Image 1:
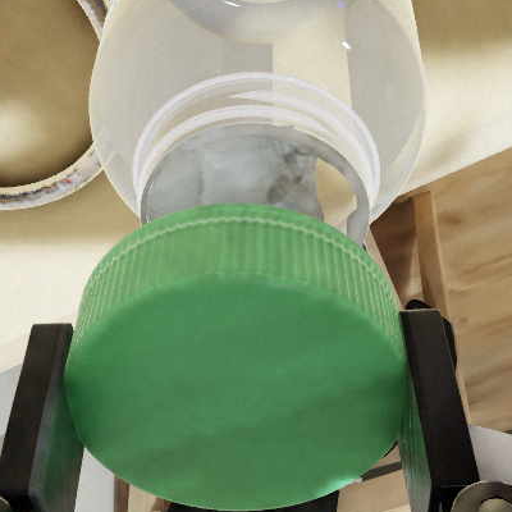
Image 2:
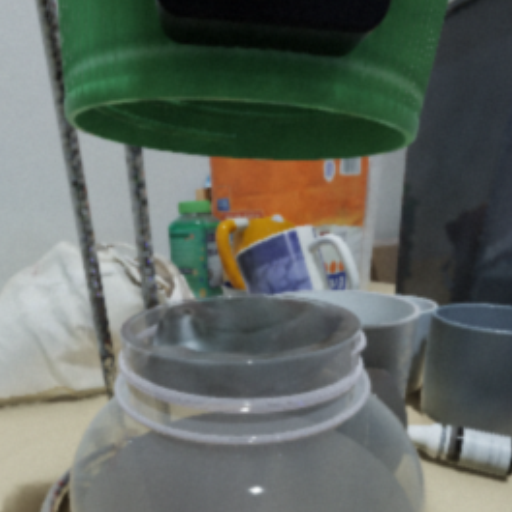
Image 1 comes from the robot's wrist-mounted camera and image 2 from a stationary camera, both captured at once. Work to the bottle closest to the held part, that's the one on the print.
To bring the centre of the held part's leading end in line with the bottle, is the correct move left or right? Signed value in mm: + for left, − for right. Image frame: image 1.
-2.4
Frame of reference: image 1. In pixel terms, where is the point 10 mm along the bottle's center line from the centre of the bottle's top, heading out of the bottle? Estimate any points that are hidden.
[253, 253]
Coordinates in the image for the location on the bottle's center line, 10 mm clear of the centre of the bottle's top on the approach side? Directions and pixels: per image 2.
[236, 269]
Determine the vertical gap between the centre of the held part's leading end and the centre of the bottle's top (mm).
32.9 mm
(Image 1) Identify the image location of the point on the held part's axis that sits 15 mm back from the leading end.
[236, 395]
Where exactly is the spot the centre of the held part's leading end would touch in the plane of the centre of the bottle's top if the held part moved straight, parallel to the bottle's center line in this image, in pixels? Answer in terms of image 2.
[240, 315]
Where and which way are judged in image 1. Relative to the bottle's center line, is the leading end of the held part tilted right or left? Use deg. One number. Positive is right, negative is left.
-1
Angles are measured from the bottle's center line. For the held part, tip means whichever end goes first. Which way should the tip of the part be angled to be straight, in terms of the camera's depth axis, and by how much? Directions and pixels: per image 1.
Toward the camera, 6°
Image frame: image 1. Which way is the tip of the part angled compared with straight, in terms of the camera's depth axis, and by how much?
Away from the camera, 6°
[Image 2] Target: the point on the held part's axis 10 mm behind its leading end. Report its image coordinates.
[242, 73]
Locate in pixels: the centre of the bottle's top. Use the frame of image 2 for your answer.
[237, 318]
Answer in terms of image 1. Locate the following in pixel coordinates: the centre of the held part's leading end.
[237, 335]
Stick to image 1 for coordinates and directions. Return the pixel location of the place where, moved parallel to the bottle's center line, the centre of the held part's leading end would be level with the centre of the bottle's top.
[243, 217]
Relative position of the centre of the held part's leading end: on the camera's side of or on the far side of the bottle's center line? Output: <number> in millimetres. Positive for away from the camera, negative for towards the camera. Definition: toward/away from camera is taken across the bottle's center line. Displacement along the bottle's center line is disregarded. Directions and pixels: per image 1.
-0.7
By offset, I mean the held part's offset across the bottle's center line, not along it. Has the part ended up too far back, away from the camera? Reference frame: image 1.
No
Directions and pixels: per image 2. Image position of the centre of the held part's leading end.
[237, 140]
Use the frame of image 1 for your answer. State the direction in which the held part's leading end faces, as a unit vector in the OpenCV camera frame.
[0.02, -0.69, 0.72]
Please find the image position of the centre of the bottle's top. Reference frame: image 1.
[254, 220]
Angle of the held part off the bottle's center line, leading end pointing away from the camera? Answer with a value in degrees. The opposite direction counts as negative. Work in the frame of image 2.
+1
